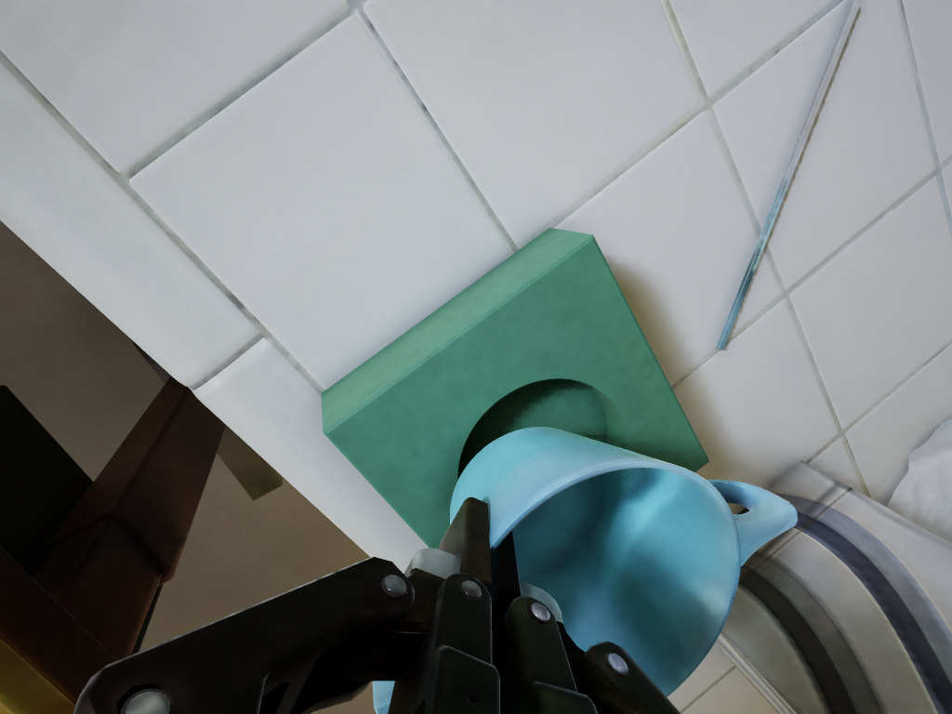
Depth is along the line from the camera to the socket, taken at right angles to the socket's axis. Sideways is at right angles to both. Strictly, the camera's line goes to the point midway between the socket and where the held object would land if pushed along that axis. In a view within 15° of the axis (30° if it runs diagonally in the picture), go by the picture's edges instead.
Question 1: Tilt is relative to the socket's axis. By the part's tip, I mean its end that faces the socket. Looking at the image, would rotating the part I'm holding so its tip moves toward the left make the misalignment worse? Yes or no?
Yes
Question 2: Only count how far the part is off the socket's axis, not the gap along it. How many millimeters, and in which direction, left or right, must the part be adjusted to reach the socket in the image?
15.5 mm, right
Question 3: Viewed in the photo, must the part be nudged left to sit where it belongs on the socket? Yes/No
No
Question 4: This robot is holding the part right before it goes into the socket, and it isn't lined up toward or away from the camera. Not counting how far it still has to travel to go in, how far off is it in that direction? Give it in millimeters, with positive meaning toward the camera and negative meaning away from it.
-2.7 mm
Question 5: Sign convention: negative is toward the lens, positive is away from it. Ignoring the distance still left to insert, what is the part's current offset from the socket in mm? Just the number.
2.7
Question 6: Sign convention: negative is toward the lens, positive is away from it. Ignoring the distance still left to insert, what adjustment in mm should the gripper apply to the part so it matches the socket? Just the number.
-2.7
